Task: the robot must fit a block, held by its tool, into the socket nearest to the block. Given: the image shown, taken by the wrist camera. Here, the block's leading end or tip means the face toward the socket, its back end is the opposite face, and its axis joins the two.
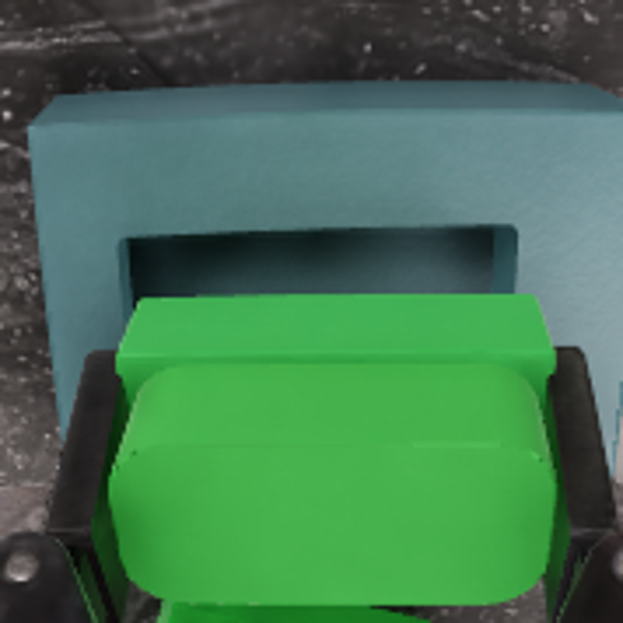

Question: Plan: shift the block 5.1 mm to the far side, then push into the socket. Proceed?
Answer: No. That move goes the wrong way. Tilt the block's back end 8.3° right and 6.2° to the near side, pivoting on its leading end. Move the block 5.1 mm to the near side. Then slide it straight in.
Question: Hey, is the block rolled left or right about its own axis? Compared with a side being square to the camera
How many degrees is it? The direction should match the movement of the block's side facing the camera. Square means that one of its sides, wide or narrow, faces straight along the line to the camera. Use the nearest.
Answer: Left, 3.4°
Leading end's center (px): (338, 379)
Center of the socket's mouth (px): (321, 328)
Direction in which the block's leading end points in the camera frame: [0.08, -0.57, 0.82]
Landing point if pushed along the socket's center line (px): (332, 354)
